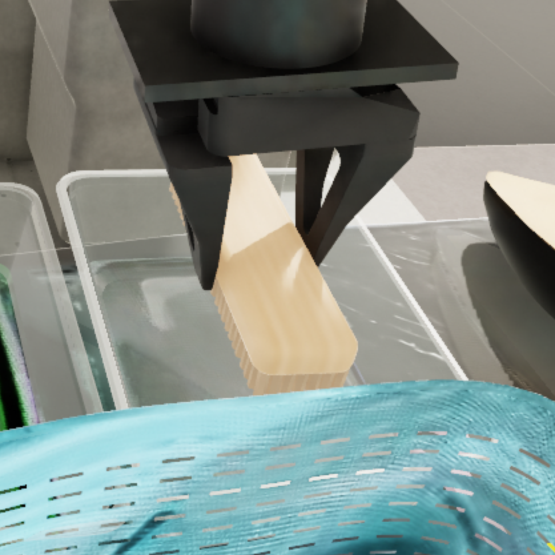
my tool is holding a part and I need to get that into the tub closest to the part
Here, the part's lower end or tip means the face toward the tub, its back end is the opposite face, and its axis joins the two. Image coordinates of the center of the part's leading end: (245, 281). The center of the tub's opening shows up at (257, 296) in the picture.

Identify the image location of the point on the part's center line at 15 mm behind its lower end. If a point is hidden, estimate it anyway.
(253, 251)
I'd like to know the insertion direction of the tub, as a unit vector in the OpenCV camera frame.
[-0.15, 0.85, 0.50]
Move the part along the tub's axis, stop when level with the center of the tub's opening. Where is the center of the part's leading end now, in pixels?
(244, 287)
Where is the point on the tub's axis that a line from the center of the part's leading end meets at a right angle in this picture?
(258, 291)
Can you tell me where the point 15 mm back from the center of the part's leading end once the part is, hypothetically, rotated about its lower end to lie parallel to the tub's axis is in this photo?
(252, 251)
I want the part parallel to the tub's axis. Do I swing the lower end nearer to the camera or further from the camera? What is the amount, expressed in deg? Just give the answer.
0°
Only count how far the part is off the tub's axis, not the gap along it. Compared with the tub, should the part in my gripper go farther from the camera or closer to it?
It should go closer to the camera.
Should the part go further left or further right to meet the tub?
right
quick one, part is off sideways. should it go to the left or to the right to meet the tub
to the right
